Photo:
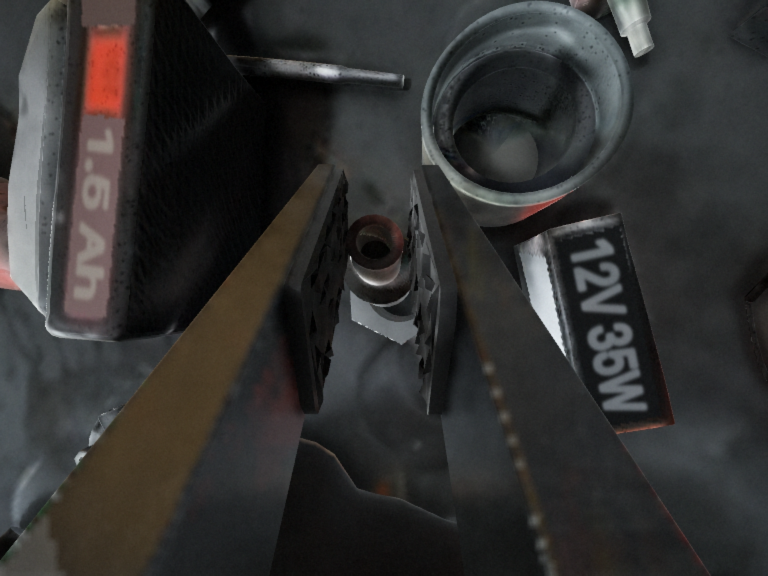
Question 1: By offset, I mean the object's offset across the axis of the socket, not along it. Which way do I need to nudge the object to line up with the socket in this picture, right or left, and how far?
Right, 4.2 mm

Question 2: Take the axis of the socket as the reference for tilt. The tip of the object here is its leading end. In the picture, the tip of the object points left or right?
left

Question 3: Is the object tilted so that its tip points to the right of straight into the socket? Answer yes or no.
no

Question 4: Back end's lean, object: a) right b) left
a

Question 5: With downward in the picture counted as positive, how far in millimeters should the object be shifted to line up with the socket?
+3.6 mm

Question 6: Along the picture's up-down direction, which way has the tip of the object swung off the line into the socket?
Downward
